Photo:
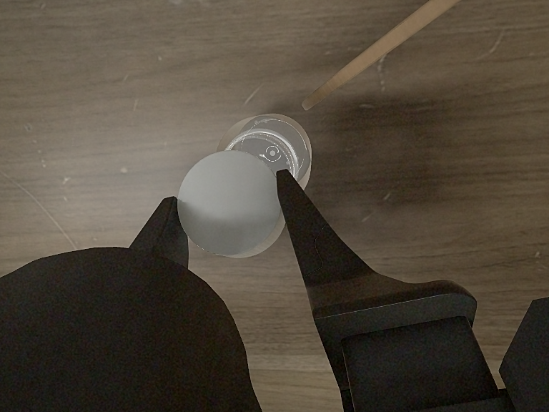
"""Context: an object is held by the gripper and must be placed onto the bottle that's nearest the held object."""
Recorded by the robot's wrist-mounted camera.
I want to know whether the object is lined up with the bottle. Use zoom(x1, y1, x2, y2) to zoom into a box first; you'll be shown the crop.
zoom(110, 60, 350, 300)
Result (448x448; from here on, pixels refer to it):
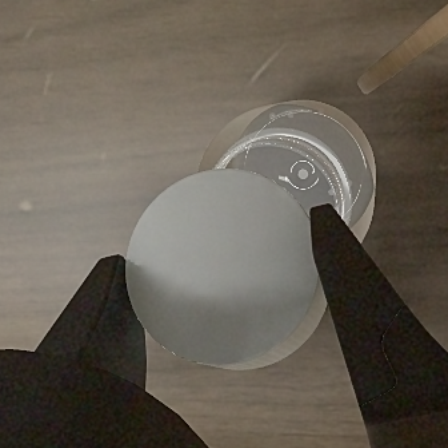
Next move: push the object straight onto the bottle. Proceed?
No. Swing the object's back end 3 deg right and 23 deg toward the bottom of the picture, pivoting on its leading end. Shift the object 4.1 mm right and 11.5 mm toward the top of the picture. Then push it straight on.
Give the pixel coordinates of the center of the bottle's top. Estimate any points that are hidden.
(270, 212)
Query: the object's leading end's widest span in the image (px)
181 px
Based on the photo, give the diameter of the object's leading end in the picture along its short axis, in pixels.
173 px
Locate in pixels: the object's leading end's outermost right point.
(331, 280)
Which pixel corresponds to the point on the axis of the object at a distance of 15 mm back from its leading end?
(224, 266)
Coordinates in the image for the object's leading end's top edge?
(247, 191)
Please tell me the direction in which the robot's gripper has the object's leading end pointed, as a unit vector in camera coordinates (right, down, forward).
[0.13, 0.16, 0.98]
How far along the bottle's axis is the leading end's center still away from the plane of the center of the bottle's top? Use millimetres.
Can't tell exactly from nearly end-on: probably 6 to 24 mm. A look from the side would help.
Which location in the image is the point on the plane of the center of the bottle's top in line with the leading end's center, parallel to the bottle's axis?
(252, 264)
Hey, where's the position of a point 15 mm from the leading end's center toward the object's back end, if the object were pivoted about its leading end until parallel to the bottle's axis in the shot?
(227, 298)
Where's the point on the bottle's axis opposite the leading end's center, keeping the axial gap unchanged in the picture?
(260, 223)
